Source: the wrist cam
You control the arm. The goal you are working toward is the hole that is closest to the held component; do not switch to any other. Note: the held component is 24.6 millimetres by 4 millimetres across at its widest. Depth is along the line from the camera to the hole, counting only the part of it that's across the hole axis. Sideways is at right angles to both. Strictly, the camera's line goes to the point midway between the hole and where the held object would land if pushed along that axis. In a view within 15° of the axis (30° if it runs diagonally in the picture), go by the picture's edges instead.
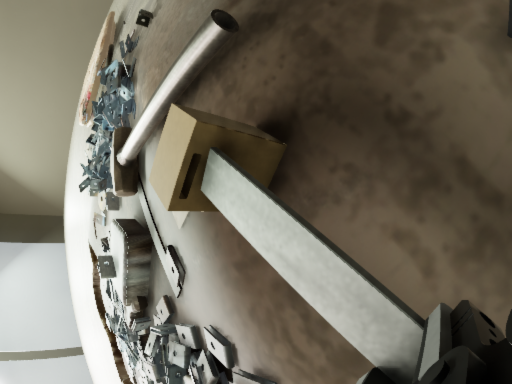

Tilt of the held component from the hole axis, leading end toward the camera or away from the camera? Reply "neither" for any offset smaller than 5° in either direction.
neither
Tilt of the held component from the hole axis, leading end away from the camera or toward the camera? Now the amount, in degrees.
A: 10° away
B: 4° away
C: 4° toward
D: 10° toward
C
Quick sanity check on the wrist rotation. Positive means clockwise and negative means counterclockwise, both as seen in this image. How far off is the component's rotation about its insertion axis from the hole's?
-10°
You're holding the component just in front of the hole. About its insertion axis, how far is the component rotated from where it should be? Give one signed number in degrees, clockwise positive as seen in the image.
-10°
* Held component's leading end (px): (208, 168)
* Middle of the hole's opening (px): (189, 177)
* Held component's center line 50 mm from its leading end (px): (273, 231)
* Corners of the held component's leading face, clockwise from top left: (209, 146), (216, 146), (206, 189), (200, 190)
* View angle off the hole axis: 38°
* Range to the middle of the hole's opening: 12.8 cm
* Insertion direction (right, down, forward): [-0.59, -0.50, 0.63]
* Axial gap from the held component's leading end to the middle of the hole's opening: 1.2 mm
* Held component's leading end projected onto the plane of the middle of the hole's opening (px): (206, 167)
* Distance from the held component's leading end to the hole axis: 9.9 mm
